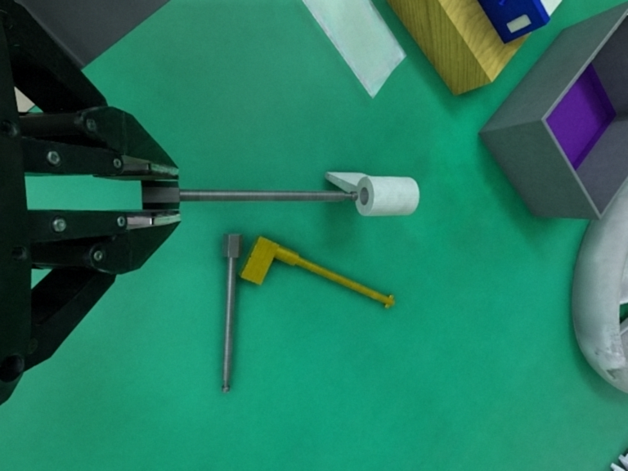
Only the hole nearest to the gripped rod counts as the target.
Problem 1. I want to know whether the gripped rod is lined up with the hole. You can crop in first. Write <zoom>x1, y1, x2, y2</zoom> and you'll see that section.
<zoom>300, 130, 400, 230</zoom>
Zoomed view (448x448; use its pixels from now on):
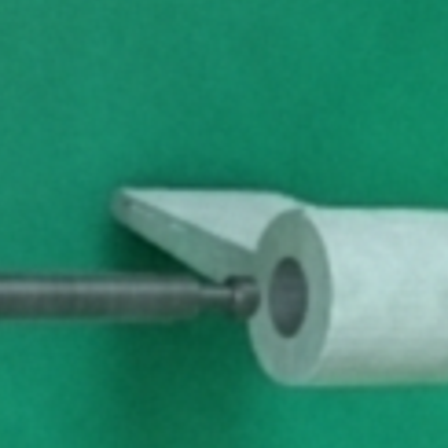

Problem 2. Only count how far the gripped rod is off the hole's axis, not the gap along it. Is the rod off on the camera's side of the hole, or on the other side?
the camera's side

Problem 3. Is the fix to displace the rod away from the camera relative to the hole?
Yes

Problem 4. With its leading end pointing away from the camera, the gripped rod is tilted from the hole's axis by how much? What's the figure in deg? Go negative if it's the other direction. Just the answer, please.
+5.5

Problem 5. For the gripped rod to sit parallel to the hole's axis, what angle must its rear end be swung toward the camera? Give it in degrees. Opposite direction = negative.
-5.5
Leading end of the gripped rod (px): [252, 297]
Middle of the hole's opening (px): [287, 297]
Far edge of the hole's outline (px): [267, 297]
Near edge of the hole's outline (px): [308, 297]
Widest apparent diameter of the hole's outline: 82 px
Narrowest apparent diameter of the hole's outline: 40 px
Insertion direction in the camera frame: [0.93, -0.04, 0.36]
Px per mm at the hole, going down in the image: 7.3
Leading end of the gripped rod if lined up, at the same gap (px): [246, 297]
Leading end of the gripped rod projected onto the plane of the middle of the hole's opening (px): [293, 297]
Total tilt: 5.5°
